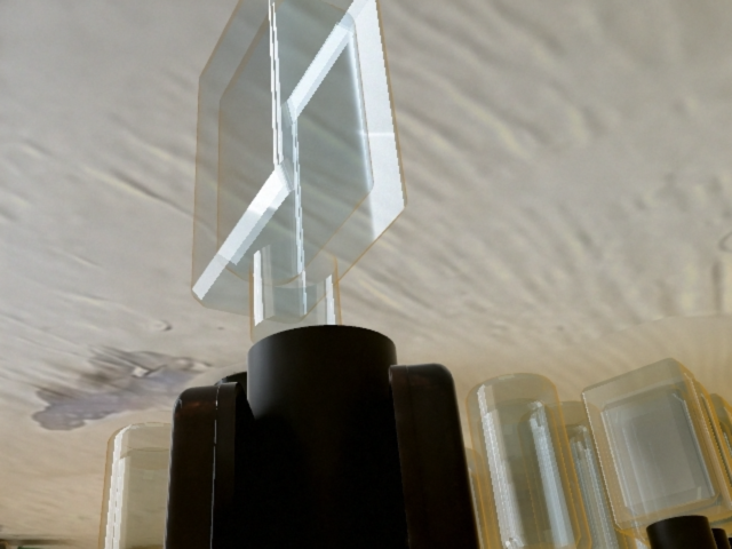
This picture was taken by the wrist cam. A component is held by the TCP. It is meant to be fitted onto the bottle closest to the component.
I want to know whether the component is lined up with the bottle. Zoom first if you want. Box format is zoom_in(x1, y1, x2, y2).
zoom_in(90, 129, 510, 549)
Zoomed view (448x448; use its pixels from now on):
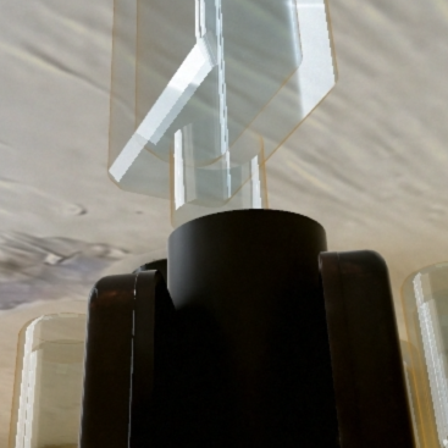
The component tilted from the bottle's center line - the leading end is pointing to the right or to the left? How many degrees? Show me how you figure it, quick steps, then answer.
Leading end at [247, 241]
20 mm back along its center line: [256, 410]
If it were straight, that would be at [257, 406]
The difference has a component of 1.3 px to the left
At about 9.17 px/mm, that's 1.3 / 9.17 = 0.1 mm
Its rear end leans asin(0.1 / 20) = 0° that way
So: 0 deg
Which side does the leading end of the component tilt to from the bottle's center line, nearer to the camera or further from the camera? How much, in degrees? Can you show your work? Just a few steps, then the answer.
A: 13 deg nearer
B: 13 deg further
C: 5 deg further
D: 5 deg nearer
If it were straight, the component would be seen about 63° from end-on
It's seen about 68° from end-on
Its rear end leans 68 - 63 = 5° further from the camera, so its leading end points nearer to the camera
So: D
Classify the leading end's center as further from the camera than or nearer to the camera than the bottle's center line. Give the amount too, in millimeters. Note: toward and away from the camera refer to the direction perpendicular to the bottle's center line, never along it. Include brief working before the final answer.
Leading end at [247, 241], bottle at [220, 220]
Gap along the axis ≈ 5.1 mm
Pushed straight on, it lands at [244, 205]
Its miss has a component of 13.5 px nearer to the camera
Scale that way ≈ 3.91 px/mm
Offset = 13.5 / 3.91 = 3.5 mm
So: 3.5 mm nearer
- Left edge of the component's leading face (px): [167, 246]
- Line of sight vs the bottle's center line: 61 deg
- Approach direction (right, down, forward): [-0.08, -0.84, 0.54]
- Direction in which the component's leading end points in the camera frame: [-0.07, -0.88, 0.46]
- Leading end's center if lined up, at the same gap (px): [221, 256]
